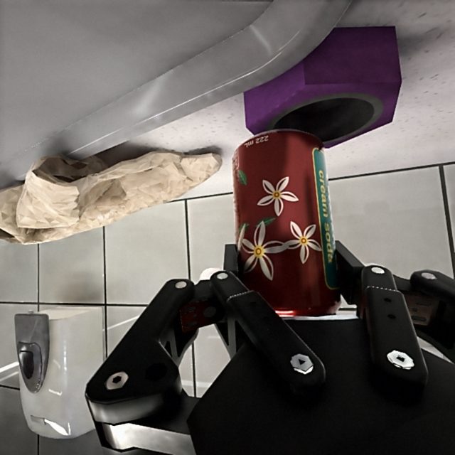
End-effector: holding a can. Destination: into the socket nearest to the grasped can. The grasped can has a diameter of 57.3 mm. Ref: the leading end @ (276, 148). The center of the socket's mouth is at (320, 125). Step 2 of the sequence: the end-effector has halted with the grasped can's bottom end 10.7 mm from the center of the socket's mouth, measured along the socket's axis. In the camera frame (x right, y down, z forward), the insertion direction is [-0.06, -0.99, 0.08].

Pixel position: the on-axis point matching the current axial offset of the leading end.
(321, 142)

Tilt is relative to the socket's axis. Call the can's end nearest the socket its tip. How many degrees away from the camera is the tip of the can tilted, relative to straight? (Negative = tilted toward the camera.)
7°

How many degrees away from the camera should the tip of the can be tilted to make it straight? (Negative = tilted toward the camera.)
-7°

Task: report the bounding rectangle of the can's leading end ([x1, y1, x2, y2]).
[238, 126, 315, 164]

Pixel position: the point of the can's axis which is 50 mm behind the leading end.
(281, 224)

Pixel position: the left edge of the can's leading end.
(239, 154)

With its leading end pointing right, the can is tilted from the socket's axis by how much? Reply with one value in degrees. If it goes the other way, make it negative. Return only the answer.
0

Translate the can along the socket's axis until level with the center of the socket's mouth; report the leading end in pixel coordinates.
(274, 132)

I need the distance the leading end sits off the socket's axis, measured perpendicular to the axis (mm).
27.8 mm
